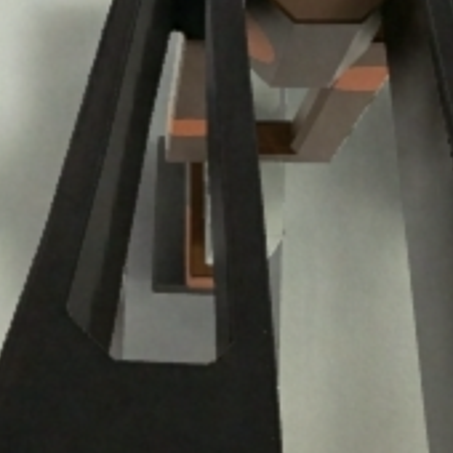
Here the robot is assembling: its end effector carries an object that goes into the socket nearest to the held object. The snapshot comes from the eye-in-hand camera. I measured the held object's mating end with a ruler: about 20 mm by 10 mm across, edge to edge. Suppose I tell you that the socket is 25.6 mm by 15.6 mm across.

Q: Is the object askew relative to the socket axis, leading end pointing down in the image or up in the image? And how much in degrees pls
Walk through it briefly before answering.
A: Leading end at (217, 224)
50 mm back along its center line: (242, 161)
If it were straight, that would be at (239, 231)
The difference has a component of 70.5 px up in the image
At about 8.11 px/mm, that's 70.5 / 8.11 = 8.7 mm
Its rear end leans asin(8.7 / 50) = 10° that way, so its leading end points down in the image
Answer: 10° down

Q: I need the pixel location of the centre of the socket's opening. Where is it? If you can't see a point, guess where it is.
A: (201, 215)

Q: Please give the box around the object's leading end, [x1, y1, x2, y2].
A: [185, 160, 250, 289]

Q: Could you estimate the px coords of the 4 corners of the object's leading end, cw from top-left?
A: (185, 160), (248, 161), (250, 289), (185, 289)

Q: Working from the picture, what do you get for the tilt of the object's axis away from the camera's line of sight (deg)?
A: 10

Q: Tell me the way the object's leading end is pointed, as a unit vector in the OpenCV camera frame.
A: [-0.02, 0.34, 0.94]

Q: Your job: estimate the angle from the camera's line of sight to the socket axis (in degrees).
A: 3

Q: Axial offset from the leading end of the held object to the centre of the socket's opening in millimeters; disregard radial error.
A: Unclear from nearly end-on: about 7 to 33 mm. A side view would help.

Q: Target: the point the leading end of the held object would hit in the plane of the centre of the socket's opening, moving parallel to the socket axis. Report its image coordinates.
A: (212, 222)

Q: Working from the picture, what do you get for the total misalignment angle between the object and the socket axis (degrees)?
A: 10
